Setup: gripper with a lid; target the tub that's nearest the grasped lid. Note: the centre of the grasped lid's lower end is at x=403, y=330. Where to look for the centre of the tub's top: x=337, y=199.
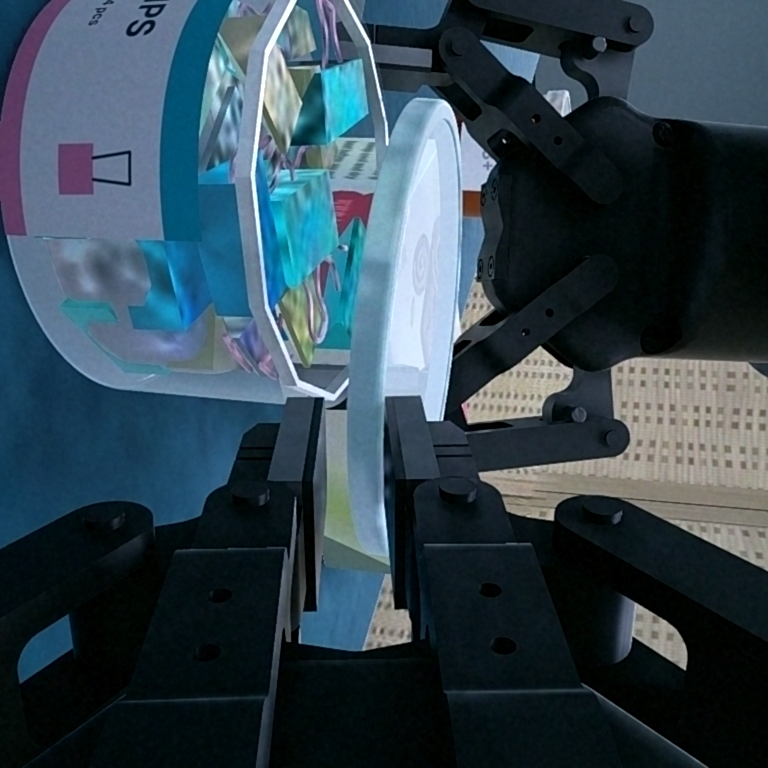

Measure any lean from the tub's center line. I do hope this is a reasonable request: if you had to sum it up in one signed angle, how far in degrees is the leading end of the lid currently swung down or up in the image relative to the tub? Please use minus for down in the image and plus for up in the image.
+4.0°
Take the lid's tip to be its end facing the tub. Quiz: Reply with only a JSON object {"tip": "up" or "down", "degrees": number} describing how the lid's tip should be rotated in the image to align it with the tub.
{"tip": "down", "degrees": 4.0}
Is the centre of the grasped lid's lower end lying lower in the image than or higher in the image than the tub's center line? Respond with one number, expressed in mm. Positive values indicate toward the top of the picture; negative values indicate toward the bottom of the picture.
-30.0
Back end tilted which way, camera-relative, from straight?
Away from the camera.
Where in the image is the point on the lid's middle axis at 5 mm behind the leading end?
x=424, y=332
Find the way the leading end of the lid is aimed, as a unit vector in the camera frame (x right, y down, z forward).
[-0.98, -0.11, 0.19]
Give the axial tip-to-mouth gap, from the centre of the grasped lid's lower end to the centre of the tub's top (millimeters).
17.5 mm
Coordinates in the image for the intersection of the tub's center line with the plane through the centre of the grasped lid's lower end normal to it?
x=409, y=199
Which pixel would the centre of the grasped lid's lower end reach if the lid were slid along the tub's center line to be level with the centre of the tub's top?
x=331, y=327
